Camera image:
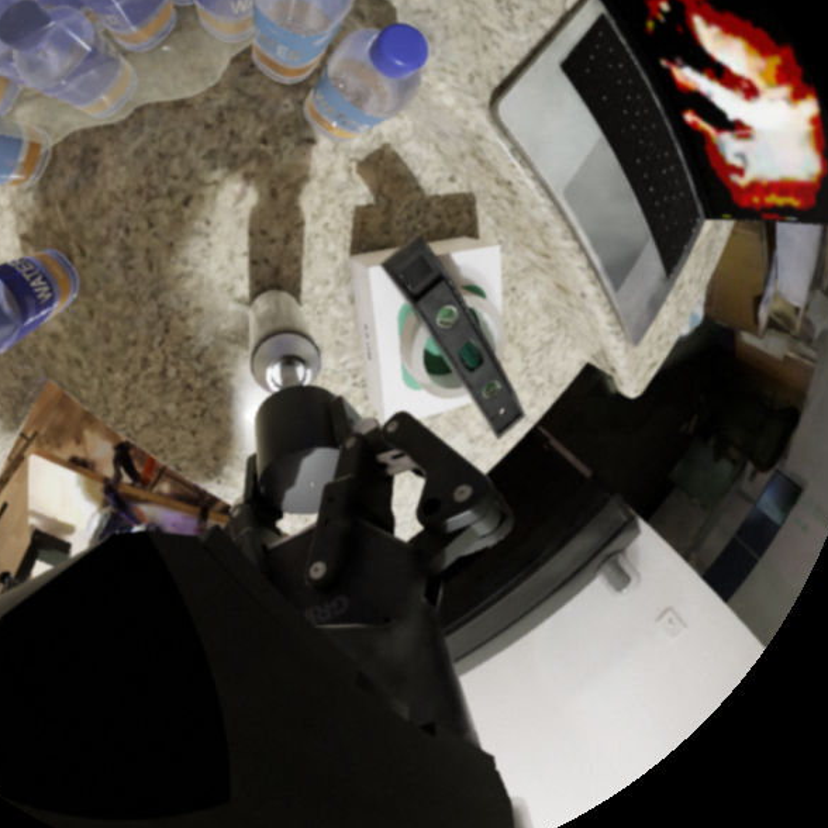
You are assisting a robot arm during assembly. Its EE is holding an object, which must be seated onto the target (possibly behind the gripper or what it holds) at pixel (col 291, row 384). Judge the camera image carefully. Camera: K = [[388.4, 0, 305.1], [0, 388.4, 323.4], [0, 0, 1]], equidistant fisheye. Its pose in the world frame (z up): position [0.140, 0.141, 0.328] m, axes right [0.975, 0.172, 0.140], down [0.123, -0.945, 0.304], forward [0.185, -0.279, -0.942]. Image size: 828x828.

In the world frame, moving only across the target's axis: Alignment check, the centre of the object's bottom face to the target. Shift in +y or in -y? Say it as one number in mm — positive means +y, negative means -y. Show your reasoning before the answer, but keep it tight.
Move right ≈ 0.0 mm, along [0.93, 0.36, 0.00]
Move away from the camera ≈ -6.8 mm, along [0.36, -0.93, 0.00]
y: 0.0 × 0.36 + -6.8 × -0.93 = 6.3 mm
Answer: +6.3
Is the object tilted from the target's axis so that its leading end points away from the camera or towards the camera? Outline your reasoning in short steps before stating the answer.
If it were straight, the object would be seen about 33° from end-on
It's seen about 41° from end-on
Its rear end leans 41 - 33 = 8° away from the camera, so its leading end points towards the camera
Answer: Towards
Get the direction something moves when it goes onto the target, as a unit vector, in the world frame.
[0.00, 0.00, -1.00]
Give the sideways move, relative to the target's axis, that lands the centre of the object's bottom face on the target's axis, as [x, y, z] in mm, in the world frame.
[-2.4, 6.4, 0.0]
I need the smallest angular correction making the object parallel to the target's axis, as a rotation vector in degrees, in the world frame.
[-8, -1, 0]
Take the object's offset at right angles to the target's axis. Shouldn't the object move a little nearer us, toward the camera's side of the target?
Yes
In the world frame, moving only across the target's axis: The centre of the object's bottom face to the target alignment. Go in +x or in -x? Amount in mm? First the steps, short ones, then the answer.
Move right ≈ 0.0 mm, along [0.93, 0.36, 0.00]
Move away from the camera ≈ -6.8 mm, along [0.36, -0.93, 0.00]
x: 0.0 × 0.93 + -6.8 × 0.36 = -2.4 mm
Answer: -x, 2.4 mm
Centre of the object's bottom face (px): (299,421)
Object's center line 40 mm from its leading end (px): (310,473)
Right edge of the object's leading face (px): (344,411)
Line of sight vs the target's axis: 27°
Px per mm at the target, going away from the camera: 1.4
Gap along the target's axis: 33.6 mm
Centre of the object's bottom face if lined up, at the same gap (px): (297,411)
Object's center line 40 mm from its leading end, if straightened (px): (310,465)
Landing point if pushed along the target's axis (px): (293,393)
